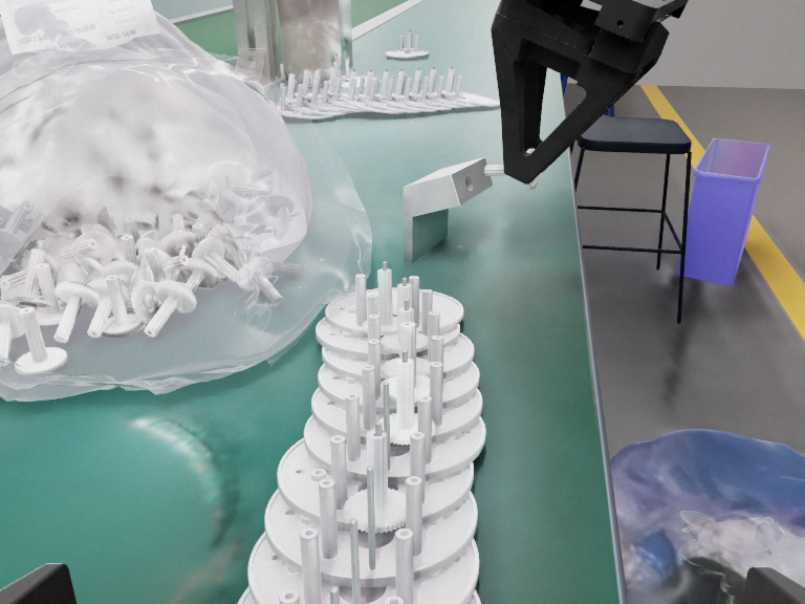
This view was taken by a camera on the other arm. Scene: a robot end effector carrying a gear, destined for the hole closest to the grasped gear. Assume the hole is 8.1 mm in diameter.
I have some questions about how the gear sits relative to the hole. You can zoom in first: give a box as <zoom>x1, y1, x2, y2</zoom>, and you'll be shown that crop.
<zoom>420, 130, 530, 240</zoom>
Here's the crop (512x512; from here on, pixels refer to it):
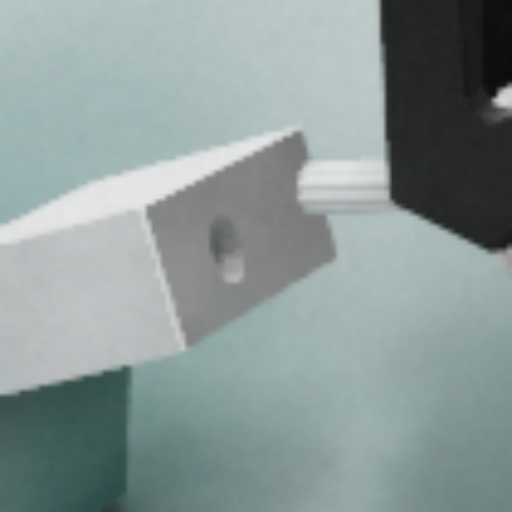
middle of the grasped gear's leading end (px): [308, 188]
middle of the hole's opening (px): [227, 249]
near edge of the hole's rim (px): [212, 253]
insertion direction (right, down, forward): [-0.82, 0.13, 0.55]
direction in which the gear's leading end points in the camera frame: [-0.87, -0.06, 0.49]
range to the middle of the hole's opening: 39.2 cm
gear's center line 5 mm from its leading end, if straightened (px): [346, 178]
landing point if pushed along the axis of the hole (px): [217, 212]
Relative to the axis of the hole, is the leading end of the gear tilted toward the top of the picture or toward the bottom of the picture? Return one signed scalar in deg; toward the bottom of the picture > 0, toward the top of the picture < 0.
-12
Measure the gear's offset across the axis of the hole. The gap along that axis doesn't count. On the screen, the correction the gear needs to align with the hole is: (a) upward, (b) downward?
(b) downward
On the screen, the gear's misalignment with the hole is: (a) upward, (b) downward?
(a) upward
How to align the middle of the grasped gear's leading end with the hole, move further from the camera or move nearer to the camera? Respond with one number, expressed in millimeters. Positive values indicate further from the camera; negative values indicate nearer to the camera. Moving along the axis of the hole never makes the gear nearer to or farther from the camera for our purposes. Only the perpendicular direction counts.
0
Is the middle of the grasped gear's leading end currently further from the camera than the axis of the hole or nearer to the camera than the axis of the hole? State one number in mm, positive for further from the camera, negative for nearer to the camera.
0
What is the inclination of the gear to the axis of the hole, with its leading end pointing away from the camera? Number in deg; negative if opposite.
-2
